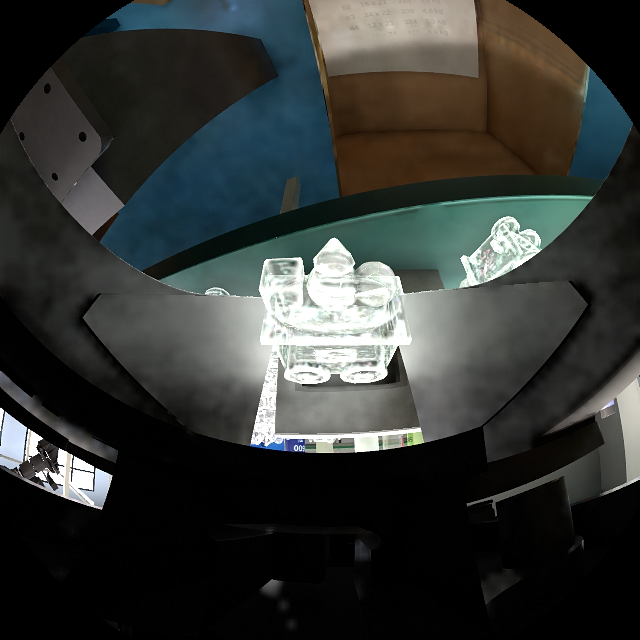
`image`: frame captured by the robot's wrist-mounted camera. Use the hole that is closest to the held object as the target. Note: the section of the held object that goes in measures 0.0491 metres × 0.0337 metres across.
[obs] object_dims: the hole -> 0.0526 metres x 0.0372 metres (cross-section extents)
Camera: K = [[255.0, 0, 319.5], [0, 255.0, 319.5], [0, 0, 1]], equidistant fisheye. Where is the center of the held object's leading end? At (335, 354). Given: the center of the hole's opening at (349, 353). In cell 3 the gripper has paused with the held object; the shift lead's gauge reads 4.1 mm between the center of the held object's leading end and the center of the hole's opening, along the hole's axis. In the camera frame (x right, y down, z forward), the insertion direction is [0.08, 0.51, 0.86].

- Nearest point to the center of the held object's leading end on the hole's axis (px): (350, 350)
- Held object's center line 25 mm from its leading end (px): (334, 332)

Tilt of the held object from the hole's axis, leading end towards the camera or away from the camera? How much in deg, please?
Towards, 1°
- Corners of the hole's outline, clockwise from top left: (303, 326), (392, 322), (401, 383), (301, 387)

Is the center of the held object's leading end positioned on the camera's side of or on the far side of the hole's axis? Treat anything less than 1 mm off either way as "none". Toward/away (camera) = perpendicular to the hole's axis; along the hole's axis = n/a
Camera's side

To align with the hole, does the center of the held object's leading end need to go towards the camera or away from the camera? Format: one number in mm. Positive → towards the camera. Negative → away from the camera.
-2
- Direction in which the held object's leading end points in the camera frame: [0.08, 0.53, 0.85]
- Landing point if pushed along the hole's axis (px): (335, 357)
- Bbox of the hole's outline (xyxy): [301, 322, 401, 387]
